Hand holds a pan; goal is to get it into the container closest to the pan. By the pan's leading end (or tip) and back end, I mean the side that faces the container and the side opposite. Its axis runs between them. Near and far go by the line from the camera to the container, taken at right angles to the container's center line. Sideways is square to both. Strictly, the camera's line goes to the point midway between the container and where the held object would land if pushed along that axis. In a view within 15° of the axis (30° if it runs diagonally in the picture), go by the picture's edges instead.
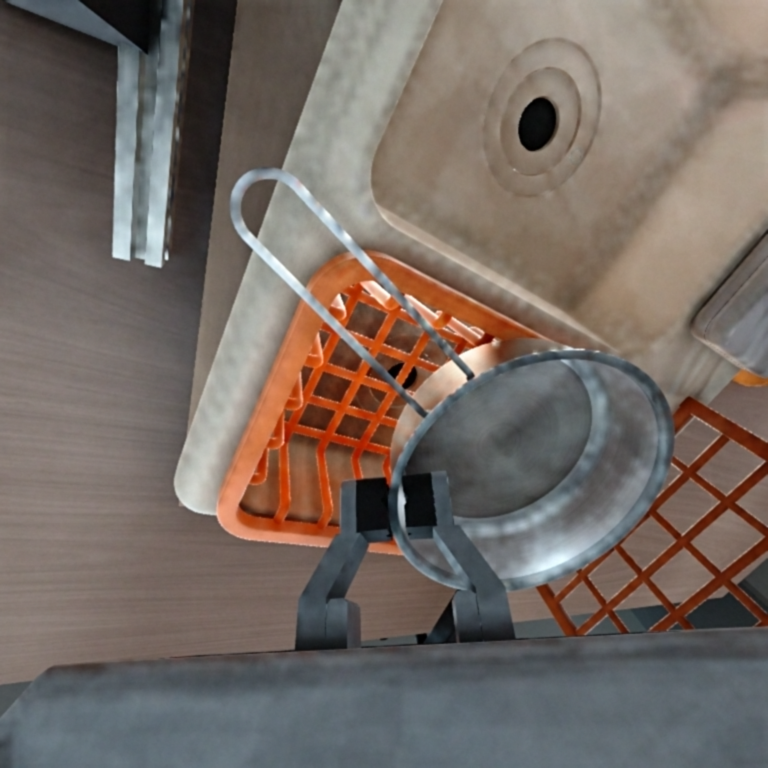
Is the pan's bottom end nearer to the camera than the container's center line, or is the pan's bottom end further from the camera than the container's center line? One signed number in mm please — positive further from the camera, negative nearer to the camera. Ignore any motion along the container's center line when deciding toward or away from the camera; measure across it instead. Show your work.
Leading end at (498, 442), container at (447, 459)
Gap along the axis ≈ 8.7 mm
Pushed straight in, it lands at (488, 428)
Its miss has a component of 3.7 px nearer to the camera
Scale that way ≈ 1.61 px/mm
Offset = 3.7 / 1.61 = 2.3 mm
=> -2.3
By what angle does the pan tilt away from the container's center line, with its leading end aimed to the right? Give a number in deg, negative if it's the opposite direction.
2
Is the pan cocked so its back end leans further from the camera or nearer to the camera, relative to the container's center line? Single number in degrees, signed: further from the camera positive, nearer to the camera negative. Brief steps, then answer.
If it were straight, the pan would be seen about 51° from end-on
It's seen about 42° from end-on
Its back end leans 51 - 42 = 9° nearer to the camera, so its leading end points further from the camera
=> -9
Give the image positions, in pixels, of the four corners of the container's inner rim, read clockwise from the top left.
(348, 265), (635, 401), (498, 557), (227, 527)
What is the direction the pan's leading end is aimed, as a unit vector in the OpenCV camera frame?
[-0.15, -0.42, 0.90]
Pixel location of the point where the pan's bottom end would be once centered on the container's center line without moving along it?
(456, 473)
